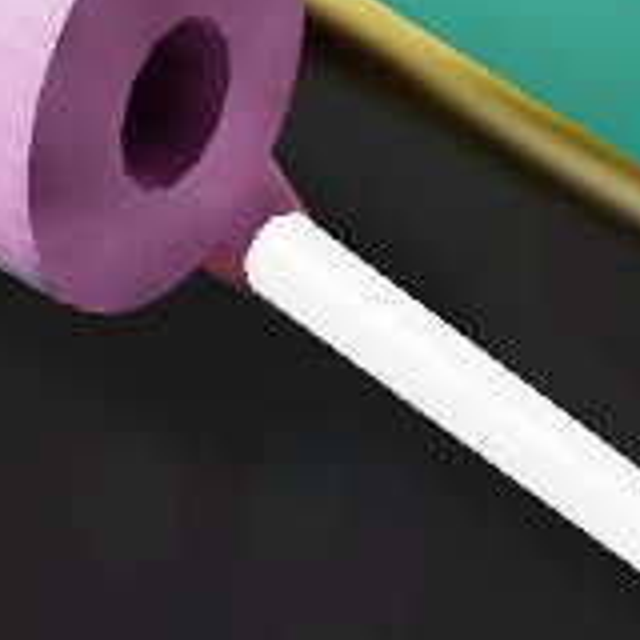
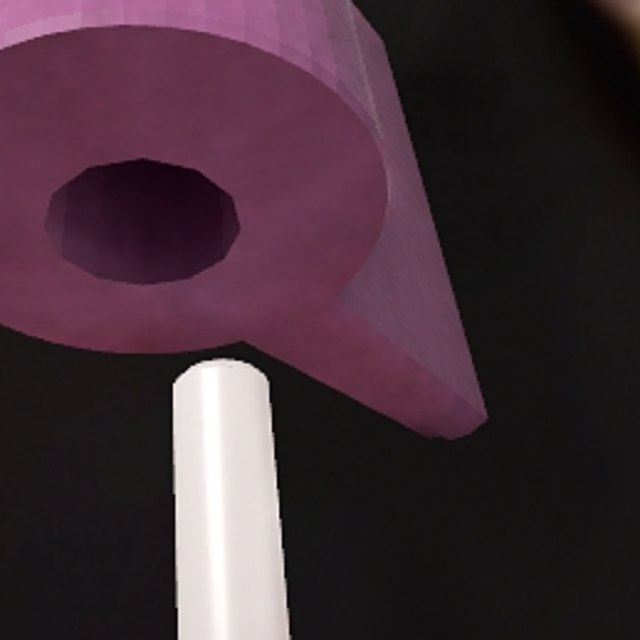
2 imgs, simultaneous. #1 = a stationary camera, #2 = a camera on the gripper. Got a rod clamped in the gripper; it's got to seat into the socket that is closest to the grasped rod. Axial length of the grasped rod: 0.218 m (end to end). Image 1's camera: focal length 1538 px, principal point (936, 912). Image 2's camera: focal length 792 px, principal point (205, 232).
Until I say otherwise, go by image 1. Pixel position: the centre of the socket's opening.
(177, 106)

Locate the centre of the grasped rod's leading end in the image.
(264, 243)

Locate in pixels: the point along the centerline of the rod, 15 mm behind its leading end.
(504, 420)

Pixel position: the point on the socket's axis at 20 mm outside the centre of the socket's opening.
(547, 325)

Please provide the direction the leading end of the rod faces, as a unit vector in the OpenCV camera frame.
[-0.79, -0.56, -0.26]

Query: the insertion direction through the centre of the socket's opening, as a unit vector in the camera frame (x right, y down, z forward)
[-0.86, -0.48, -0.13]

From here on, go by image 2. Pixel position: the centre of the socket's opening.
(143, 228)

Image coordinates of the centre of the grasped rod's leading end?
(219, 371)

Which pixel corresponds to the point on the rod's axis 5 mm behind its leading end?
(225, 474)

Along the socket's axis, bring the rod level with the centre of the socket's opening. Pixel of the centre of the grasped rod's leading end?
(217, 317)

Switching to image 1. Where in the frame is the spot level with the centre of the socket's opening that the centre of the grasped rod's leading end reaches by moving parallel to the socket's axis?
(210, 210)

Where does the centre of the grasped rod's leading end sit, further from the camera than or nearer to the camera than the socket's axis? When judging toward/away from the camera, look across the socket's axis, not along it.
Further

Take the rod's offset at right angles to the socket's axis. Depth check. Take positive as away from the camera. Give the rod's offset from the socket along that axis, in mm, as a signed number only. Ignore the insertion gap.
+7.3

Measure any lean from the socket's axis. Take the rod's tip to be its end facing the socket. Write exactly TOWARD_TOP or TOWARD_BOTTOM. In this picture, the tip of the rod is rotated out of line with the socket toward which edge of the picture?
TOWARD_TOP

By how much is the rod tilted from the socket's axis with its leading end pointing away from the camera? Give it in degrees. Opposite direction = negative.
-6

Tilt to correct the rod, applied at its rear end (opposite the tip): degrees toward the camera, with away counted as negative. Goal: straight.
6°

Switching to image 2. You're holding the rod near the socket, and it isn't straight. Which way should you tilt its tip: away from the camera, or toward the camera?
away
